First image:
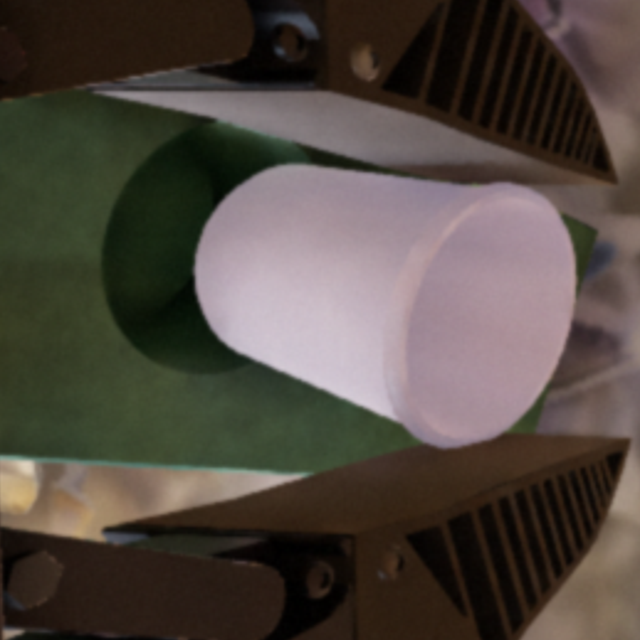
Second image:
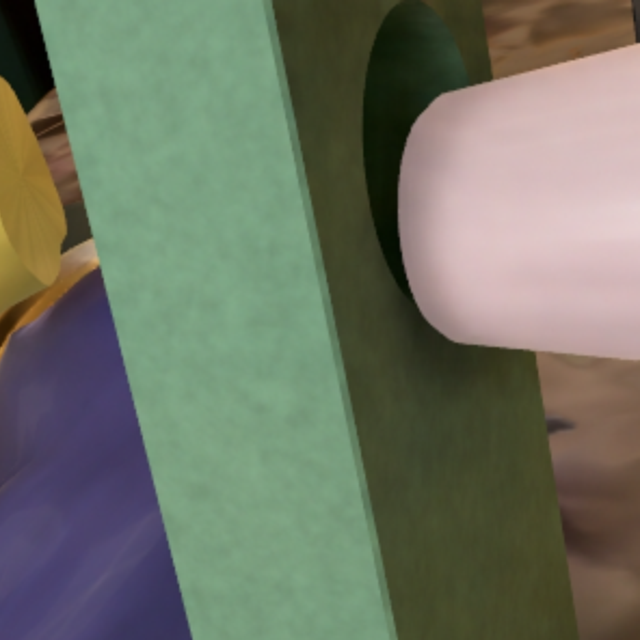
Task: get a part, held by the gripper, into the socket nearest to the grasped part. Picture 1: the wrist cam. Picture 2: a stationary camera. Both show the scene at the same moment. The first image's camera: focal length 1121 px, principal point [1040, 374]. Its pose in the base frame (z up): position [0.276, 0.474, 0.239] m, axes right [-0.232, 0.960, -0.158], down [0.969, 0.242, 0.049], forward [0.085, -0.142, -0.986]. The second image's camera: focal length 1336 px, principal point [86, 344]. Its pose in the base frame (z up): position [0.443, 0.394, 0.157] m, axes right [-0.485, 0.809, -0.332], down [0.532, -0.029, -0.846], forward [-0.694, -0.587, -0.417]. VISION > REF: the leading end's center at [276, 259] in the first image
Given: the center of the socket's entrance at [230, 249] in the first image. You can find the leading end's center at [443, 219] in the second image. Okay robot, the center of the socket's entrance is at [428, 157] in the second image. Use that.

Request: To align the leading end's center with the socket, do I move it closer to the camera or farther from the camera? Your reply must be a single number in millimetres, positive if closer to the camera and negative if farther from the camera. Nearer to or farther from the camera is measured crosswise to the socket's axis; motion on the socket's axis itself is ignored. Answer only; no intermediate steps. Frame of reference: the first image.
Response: 8.0

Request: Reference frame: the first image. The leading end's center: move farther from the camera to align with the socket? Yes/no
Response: No

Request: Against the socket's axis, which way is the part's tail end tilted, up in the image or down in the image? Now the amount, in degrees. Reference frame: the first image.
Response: 1° down
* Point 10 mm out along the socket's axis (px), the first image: [289, 265]
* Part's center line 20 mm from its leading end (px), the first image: [391, 290]
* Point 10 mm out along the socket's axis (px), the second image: [511, 148]
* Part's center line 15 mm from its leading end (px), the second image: [568, 210]
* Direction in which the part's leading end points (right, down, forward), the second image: [-0.81, 0.02, 0.59]
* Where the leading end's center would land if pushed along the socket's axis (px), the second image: [440, 219]
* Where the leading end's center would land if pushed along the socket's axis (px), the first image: [274, 258]
